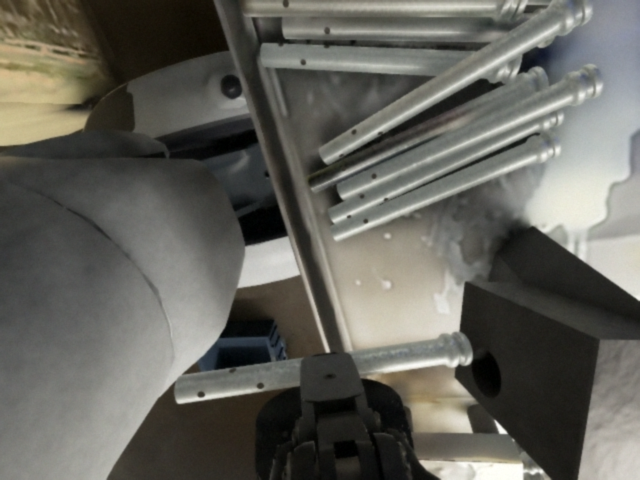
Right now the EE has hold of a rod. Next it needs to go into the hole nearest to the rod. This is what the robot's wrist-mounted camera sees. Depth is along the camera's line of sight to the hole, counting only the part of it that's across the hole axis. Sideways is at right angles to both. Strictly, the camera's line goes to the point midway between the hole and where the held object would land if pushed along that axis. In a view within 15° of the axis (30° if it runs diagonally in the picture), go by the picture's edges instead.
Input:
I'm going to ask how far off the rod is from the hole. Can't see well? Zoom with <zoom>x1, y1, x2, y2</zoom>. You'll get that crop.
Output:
<zoom>340, 270, 550, 480</zoom>
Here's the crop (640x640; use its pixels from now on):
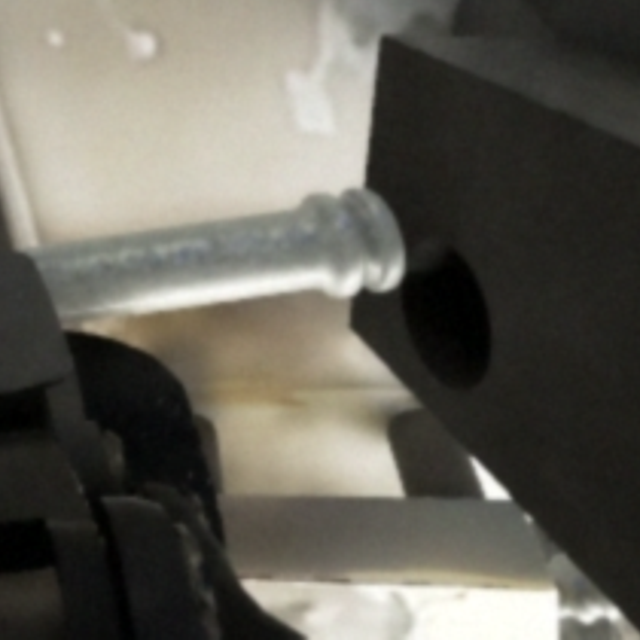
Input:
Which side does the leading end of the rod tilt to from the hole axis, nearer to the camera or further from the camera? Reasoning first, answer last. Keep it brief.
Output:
If it were straight, the rod would be seen about 60° from end-on
It's seen about 64° from end-on
Its tail end leans 64 - 60 = 4° further from the camera, so its leading end points nearer to the camera
=> Nearer
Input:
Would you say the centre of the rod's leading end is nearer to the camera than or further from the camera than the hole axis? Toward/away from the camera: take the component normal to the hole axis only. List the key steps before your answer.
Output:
Leading end at x=379, y=236, hole at x=443, y=312
Gap along the axis ≈ 6.4 mm
Pushed straight in, it lands at x=419, y=237
Its miss has a component of 10.3 px further from the camera
Scale that way ≈ 4.08 px/mm
Offset = 10.3 / 4.08 = 2.5 mm
=> Further
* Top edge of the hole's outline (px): x=429, y=238
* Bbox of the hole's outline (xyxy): [401, 239, 491, 390]
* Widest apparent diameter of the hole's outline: 156 px
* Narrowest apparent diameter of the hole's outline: 82 px
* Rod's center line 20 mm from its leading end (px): x=250, y=255
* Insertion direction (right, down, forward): [0.99, 0.04, 0.10]
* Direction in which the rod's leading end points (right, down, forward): [0.99, -0.12, 0.07]
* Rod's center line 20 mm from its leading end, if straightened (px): x=251, y=235
